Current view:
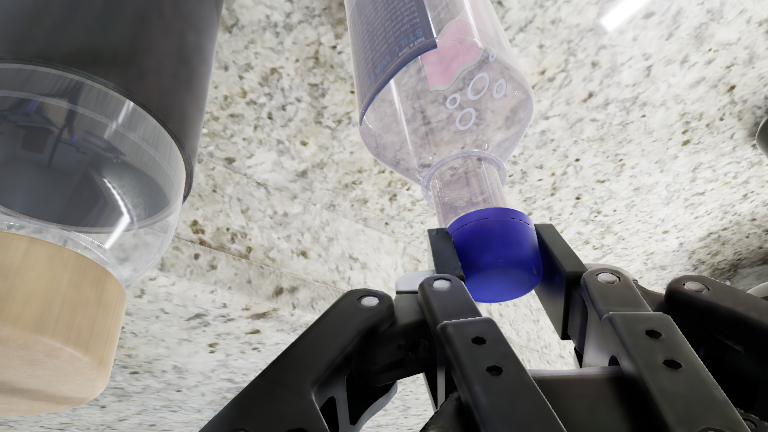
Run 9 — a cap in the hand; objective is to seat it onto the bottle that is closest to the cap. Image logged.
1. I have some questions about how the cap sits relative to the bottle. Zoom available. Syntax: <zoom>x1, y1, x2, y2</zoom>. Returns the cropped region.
<zoom>380, 160, 540, 320</zoom>
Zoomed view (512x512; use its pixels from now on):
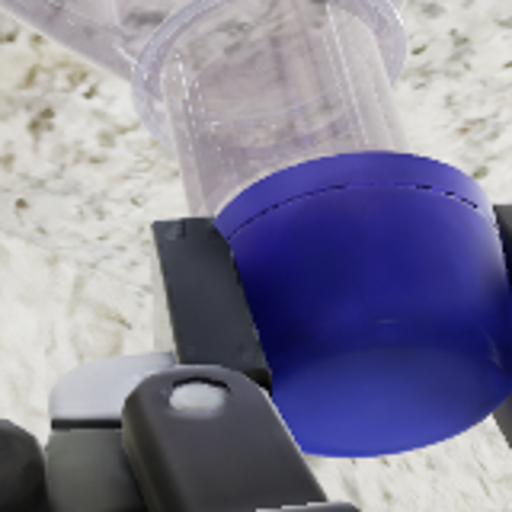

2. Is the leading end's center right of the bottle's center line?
yes

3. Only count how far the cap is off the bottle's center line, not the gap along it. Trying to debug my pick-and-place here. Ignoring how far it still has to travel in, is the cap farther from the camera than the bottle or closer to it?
Closer

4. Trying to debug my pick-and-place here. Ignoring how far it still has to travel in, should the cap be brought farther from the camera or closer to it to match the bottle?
Farther

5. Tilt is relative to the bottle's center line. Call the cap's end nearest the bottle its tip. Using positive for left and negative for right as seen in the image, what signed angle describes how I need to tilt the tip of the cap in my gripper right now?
5°

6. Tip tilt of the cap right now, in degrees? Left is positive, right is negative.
-5°

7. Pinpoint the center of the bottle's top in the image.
(308,216)

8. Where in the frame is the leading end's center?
(346,236)

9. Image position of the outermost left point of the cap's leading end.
(207,262)

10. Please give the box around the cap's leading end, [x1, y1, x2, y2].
[205, 148, 492, 311]

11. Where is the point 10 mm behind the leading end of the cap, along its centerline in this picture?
(361,317)

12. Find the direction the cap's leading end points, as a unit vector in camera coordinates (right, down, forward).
[-0.02, -0.80, 0.60]

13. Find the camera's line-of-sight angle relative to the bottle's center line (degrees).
56

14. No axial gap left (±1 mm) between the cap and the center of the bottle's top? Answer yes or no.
no

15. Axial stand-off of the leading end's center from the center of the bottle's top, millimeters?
4.7 mm

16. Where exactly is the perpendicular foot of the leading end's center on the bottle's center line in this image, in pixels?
(318,252)

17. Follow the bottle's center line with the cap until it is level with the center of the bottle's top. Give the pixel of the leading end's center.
(336,200)
